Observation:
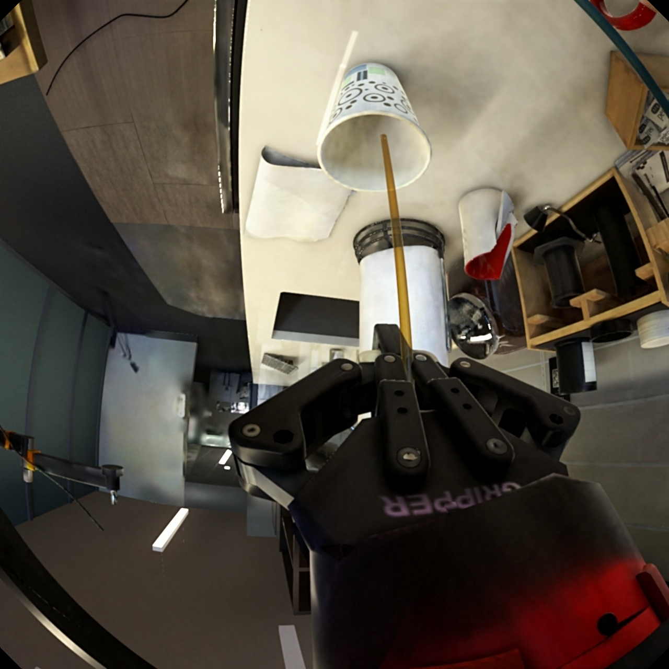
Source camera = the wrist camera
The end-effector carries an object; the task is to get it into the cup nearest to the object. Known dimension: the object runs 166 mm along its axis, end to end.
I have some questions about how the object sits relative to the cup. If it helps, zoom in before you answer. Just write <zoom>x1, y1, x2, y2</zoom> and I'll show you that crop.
<zoom>240, 0, 520, 280</zoom>
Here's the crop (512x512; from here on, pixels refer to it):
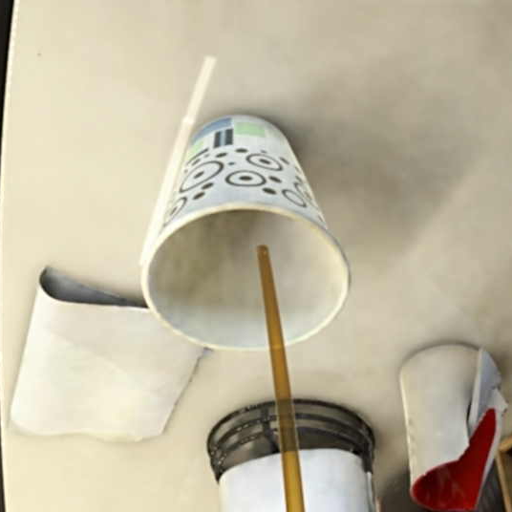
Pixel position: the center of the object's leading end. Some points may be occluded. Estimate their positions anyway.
(262, 248)
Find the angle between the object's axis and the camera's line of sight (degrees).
34.8°
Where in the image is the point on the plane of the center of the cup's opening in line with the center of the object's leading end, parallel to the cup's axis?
(259, 223)
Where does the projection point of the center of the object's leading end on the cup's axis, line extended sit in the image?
(248, 313)
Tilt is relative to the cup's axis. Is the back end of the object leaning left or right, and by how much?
Right, 2.1°
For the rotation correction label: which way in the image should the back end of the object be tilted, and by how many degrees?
Left, 2.1°
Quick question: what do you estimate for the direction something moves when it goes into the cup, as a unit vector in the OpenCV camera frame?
[0.04, -0.97, 0.26]
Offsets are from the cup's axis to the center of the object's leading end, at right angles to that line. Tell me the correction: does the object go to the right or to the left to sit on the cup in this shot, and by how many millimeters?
To the left, 7 millimeters
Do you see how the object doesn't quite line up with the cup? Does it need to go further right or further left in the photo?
It needs to go further left.
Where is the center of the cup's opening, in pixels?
(246, 287)
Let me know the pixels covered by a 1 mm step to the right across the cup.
2.4
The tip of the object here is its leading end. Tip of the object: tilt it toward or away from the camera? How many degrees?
Toward, 4.4°
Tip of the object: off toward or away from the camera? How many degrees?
Away, 4.4°
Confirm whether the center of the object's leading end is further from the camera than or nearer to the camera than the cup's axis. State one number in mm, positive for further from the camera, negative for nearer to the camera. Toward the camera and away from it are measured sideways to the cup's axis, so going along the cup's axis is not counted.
-35
